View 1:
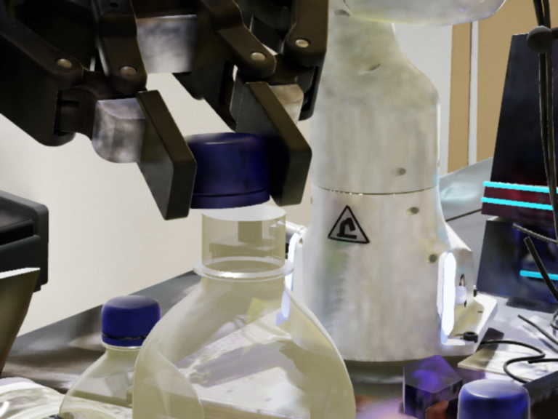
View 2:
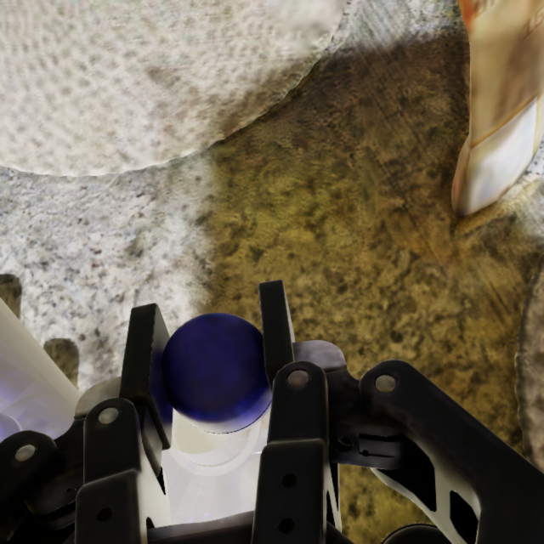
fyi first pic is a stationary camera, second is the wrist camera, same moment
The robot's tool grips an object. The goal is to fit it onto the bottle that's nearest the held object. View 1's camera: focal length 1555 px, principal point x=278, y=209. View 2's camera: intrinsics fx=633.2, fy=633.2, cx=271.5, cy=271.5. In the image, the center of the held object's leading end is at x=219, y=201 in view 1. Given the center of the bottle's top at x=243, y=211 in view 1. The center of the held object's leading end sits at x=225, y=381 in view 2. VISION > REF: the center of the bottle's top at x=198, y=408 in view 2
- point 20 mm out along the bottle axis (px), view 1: x=243, y=147
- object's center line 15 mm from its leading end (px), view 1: x=217, y=151
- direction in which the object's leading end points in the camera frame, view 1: [0.05, 0.99, 0.16]
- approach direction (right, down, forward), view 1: [0.00, 0.98, 0.21]
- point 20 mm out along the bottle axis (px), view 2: x=179, y=389
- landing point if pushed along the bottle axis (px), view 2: x=229, y=386
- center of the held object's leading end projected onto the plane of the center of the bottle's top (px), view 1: x=219, y=217

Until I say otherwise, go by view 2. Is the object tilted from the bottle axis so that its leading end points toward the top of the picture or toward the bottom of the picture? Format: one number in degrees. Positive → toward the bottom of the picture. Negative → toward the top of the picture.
-3.3

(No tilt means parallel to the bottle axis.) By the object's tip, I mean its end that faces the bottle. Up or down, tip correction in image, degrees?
Down 3.3°

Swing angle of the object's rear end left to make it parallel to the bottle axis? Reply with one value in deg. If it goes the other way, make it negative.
1.8

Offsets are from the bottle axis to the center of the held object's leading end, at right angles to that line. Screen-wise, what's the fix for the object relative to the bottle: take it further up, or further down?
Take it further down on the screen.
